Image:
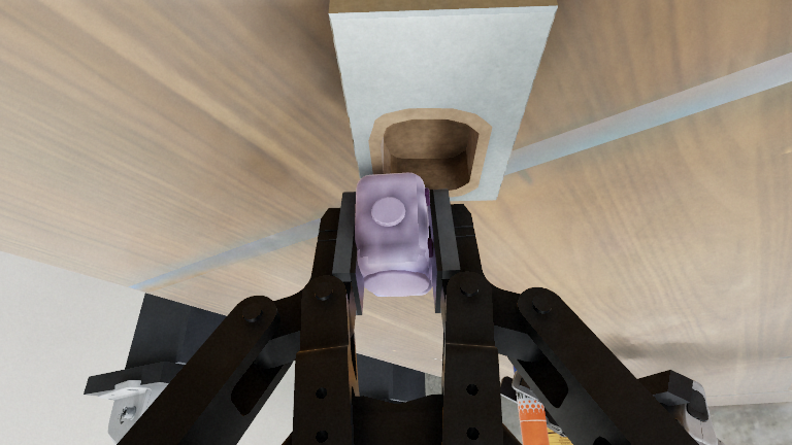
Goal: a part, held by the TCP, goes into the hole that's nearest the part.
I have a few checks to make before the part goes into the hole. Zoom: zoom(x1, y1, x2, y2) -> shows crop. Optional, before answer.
zoom(240, 10, 520, 290)
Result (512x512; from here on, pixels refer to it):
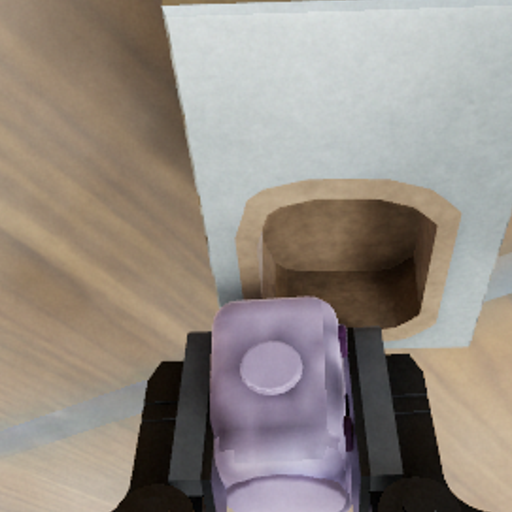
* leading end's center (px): [283, 338]
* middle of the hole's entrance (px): [343, 272]
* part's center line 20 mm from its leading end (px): [284, 430]
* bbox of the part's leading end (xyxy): [216, 287, 340, 380]
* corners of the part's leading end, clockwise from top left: [216, 297], [327, 287], [340, 373], [246, 380]
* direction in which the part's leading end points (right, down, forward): [-0.01, -0.87, 0.50]
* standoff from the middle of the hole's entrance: 4.0 mm
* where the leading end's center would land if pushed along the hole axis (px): [282, 320]
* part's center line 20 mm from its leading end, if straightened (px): [283, 432]

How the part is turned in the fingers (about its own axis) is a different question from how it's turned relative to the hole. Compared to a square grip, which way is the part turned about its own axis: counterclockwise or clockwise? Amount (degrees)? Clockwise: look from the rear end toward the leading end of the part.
5.7° counterclockwise

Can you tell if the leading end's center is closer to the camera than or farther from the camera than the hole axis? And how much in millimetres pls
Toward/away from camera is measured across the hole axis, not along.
15.3 mm farther

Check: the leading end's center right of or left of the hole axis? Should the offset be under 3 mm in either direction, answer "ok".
left
